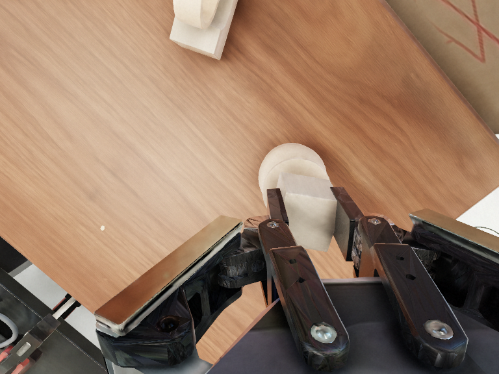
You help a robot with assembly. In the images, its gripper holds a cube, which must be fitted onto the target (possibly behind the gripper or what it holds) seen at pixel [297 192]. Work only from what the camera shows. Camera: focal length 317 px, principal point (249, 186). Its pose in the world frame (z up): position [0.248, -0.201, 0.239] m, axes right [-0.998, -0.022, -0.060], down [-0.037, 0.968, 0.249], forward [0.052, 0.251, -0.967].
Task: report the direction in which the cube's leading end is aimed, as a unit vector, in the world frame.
[0.05, -0.13, -0.99]
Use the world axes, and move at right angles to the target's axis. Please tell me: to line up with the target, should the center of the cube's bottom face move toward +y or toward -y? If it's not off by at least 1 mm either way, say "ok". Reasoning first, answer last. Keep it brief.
Move to the right ≈ 0.1 mm, along [-0.94, -0.35, 0.00]
Move further from the camera ≈ -2.0 mm, along [-0.35, 0.94, 0.00]
y: 0.1 × -0.35 + -2.0 × 0.94 = -1.9 mm
Answer: -y
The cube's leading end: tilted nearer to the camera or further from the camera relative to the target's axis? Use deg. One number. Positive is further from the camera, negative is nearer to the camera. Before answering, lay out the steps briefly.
If it were straight, the cube would be seen about 17° from end-on
It's seen about 25° from end-on
Its tail end leans 25 - 17 = 8° further from the camera, so its leading end points nearer to the camera
Answer: -8
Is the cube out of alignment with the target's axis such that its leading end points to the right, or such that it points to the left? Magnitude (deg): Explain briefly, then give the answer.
Leading end at (298, 198)
20 mm back along its center line: (303, 214)
If it were straight, that would be at (302, 209)
The difference has a component of 0.2 px to the right
At about 1.96 px/mm, that's 0.2 / 1.96 = 0.1 mm
Its tail end leans asin(0.1 / 20) = 0° that way
Answer: 0°
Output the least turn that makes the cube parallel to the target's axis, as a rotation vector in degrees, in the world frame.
[7, 3, 0]
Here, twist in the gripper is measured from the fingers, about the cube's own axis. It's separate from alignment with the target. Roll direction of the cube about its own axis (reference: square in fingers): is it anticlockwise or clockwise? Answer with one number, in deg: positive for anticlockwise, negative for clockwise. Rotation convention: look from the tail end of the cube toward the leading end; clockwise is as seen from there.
-13
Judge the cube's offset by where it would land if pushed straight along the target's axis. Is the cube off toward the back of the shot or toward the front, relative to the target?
Toward the back
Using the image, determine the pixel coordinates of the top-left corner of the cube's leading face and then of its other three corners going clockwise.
(280, 170), (329, 179), (316, 224), (269, 216)
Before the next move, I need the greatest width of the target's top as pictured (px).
70 px
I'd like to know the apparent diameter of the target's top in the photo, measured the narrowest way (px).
66 px
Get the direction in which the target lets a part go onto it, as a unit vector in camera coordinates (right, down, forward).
[0.06, -0.25, 0.97]
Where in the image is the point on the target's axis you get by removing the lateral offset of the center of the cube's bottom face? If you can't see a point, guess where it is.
(297, 195)
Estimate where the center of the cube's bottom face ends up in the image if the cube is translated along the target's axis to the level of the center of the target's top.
(297, 195)
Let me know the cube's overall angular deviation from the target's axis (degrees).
8°
